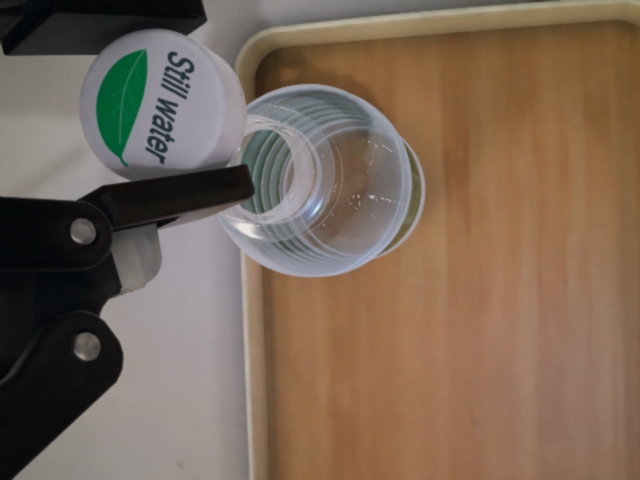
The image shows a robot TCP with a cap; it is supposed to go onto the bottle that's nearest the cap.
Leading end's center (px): (175,115)

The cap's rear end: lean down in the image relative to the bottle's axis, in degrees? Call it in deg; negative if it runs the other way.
-1.1

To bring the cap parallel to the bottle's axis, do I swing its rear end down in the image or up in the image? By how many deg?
1.1° down
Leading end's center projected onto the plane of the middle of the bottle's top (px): (190,120)

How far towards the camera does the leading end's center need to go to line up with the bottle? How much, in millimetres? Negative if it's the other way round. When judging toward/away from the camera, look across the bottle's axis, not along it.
+16.5

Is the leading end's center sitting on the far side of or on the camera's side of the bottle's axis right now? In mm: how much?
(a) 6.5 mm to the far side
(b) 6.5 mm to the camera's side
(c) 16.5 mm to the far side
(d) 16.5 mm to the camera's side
c
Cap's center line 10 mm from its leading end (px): (159,109)

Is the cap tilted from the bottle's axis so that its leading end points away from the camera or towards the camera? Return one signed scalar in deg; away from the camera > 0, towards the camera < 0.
+2.6

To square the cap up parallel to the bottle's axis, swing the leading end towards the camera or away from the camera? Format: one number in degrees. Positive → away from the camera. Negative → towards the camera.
-2.6
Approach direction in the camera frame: [0.19, -0.03, 0.98]
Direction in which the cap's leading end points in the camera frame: [0.15, -0.03, 0.99]
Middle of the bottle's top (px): (247,168)
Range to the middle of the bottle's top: 17.9 cm
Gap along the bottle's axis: 9.3 mm
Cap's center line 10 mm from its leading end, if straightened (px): (157,109)
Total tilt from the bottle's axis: 2.8°
